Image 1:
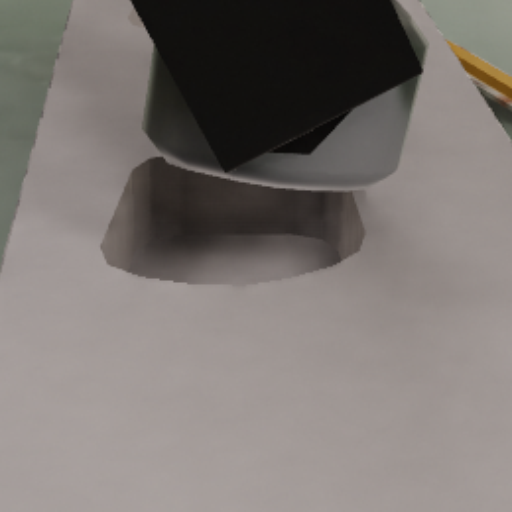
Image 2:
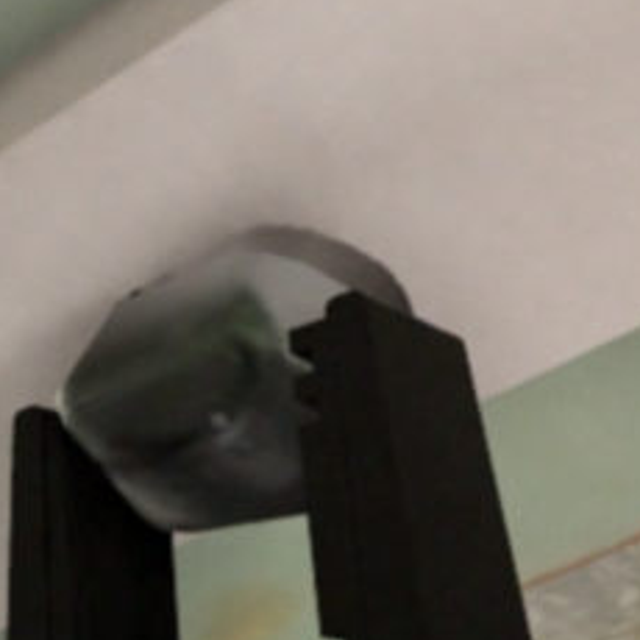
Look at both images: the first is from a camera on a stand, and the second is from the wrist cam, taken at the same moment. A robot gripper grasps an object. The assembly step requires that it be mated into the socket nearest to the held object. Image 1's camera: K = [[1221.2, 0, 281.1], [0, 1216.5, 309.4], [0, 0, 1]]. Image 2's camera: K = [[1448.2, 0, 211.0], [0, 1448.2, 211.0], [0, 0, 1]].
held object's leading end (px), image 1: [266, 156]
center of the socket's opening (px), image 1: [232, 212]
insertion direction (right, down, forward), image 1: [-0.04, 0.87, 0.49]
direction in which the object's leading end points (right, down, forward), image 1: [-0.17, 0.93, 0.31]
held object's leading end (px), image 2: [265, 347]
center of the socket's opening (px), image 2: [267, 332]
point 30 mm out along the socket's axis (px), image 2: [246, 570]
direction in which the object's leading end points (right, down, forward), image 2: [0.31, -0.54, 0.78]
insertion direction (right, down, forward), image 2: [0.09, -0.58, 0.81]
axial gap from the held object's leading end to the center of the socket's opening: 6.4 mm
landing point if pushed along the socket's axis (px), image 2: [269, 304]
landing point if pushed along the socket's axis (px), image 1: [264, 223]
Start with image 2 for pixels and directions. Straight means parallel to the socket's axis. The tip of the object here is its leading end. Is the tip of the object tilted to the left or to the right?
The tip is tilted to the right.
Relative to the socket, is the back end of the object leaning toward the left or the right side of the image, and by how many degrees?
Toward the left side, 13 degrees
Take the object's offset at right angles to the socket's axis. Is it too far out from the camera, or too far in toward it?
Too far in toward the camera, 3.6 mm.
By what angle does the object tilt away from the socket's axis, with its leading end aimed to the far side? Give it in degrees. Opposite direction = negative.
0
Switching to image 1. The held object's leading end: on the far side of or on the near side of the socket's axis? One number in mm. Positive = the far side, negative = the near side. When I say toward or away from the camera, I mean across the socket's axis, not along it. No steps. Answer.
-2.1
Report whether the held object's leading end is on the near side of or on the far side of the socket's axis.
near side
